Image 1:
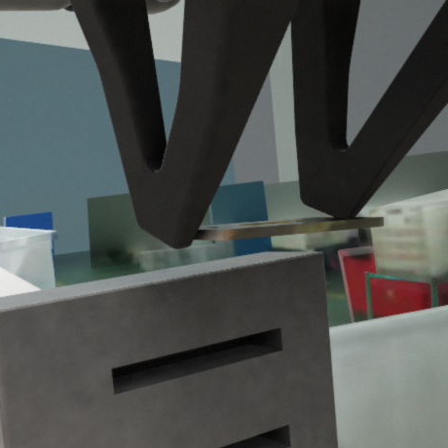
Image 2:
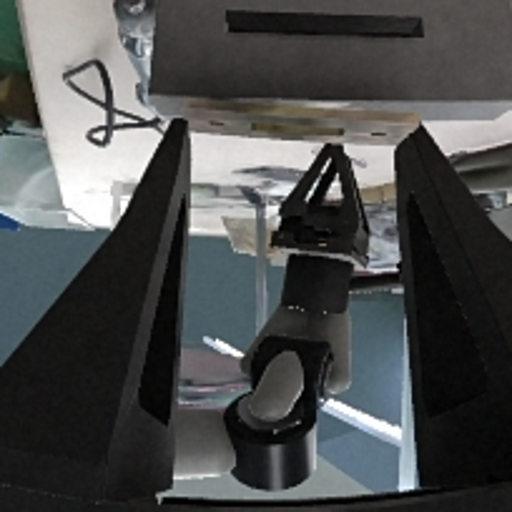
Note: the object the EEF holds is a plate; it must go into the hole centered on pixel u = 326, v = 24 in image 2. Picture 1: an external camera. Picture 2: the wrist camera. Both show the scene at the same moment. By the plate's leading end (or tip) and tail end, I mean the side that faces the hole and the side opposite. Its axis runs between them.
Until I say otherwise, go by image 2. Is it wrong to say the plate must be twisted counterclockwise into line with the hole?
No

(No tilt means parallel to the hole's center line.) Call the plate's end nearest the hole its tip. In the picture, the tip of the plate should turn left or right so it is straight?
left

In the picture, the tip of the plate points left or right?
right

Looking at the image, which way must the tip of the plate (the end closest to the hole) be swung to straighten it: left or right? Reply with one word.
left

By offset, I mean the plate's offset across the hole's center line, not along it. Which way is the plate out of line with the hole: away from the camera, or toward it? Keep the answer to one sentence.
It is out of line toward the camera.

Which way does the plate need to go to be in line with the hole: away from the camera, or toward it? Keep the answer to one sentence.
It needs to go away from the camera.

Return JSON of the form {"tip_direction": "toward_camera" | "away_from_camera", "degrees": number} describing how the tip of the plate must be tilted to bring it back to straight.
{"tip_direction": "away_from_camera", "degrees": 2}

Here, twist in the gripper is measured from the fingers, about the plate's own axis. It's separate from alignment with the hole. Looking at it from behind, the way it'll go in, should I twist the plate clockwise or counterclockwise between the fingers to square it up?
counterclockwise

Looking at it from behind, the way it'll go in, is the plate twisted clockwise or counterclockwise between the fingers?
clockwise
